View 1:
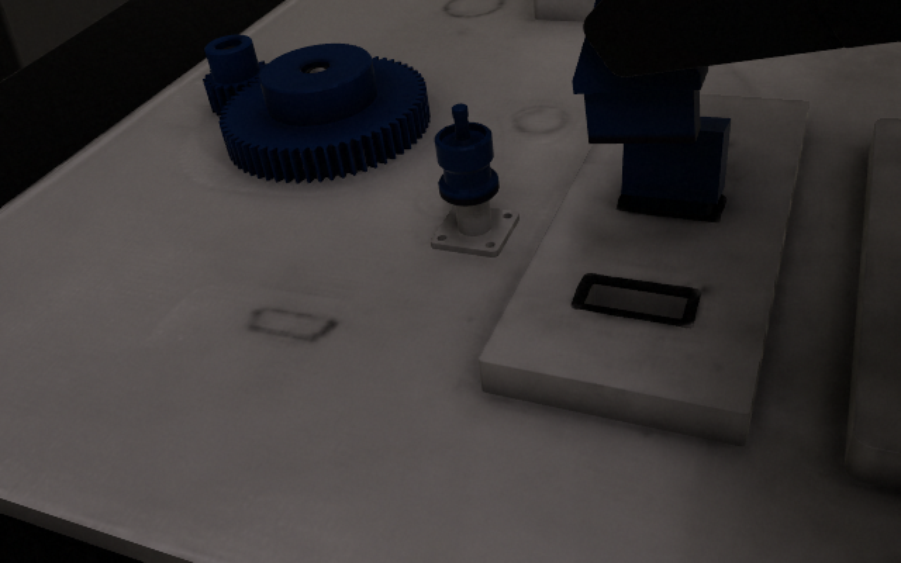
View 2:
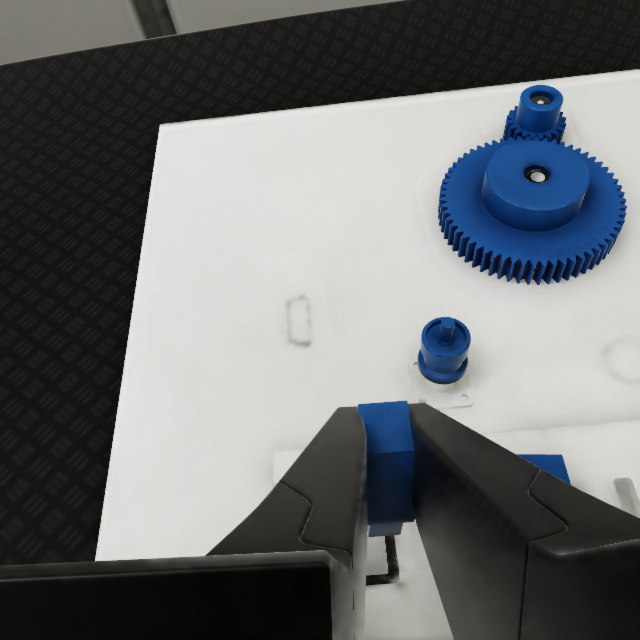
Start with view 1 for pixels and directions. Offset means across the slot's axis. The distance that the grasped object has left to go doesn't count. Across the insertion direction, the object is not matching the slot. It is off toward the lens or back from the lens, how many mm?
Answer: Back from the lens, 2.5 mm.

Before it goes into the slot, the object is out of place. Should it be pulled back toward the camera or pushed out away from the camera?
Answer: Pulled back

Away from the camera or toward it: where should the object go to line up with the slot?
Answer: Toward it

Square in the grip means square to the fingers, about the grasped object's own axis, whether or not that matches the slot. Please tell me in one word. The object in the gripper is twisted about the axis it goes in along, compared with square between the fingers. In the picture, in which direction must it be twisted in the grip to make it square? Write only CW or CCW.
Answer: CW

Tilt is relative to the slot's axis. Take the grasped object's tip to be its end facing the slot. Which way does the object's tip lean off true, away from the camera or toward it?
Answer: Toward

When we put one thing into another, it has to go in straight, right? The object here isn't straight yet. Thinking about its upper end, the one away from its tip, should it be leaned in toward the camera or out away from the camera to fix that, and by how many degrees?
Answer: In toward the camera, 6 degrees.

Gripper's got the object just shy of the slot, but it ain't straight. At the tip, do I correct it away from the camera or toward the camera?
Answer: Away

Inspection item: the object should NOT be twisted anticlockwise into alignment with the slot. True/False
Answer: True

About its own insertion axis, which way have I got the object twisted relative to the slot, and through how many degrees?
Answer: Counterclockwise, through 2 degrees.

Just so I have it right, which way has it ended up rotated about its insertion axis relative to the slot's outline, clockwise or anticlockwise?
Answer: Anticlockwise

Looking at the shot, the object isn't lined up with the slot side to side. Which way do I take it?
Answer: Left

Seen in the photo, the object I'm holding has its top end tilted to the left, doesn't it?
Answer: Yes

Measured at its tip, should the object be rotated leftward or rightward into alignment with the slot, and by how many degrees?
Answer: Leftward, 5°

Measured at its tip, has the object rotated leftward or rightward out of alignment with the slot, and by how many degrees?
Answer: Rightward, 5°
